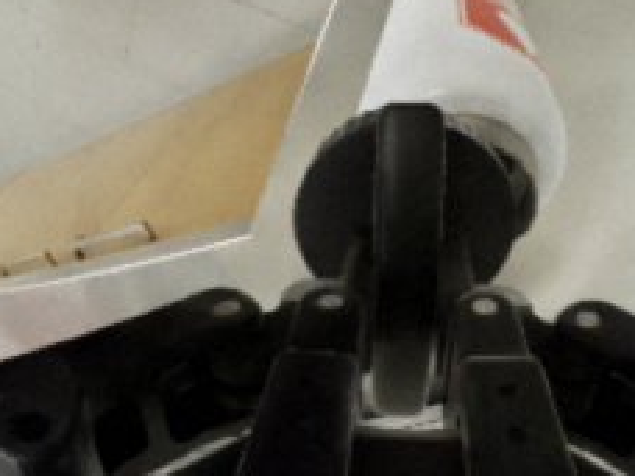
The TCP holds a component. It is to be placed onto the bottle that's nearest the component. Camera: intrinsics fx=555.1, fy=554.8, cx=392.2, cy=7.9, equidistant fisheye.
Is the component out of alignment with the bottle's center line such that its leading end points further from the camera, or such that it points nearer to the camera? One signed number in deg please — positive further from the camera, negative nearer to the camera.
15
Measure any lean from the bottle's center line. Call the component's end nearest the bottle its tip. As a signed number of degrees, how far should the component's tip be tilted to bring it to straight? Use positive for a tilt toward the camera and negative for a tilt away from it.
+15°
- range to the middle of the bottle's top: 20.3 cm
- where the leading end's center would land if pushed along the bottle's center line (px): [406, 185]
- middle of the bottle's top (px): [460, 207]
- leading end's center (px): [404, 202]
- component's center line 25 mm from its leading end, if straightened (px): [399, 251]
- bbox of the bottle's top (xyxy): [381, 139, 541, 264]
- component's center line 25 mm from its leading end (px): [405, 233]
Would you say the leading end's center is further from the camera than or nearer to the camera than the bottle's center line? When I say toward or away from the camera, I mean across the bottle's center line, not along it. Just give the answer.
nearer
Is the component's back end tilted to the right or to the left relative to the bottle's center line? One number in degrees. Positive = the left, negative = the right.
-4
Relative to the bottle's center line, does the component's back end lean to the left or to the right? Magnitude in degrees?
4° right
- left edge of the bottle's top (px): [380, 204]
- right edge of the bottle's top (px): [540, 207]
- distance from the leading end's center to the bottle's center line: 21 mm
